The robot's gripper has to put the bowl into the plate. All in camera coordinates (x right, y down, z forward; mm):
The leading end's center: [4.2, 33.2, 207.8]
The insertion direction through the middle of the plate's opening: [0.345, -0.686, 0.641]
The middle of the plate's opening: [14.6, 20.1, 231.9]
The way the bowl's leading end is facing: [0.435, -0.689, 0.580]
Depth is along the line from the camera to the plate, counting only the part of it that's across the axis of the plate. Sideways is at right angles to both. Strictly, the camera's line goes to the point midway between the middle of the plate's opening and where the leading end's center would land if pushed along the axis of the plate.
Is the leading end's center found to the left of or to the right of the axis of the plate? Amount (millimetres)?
2.5 mm left

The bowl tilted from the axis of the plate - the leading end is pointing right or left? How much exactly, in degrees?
5 deg right

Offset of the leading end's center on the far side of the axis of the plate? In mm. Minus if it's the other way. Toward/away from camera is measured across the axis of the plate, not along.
-8.4

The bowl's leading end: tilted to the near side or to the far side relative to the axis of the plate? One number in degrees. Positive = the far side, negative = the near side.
-4
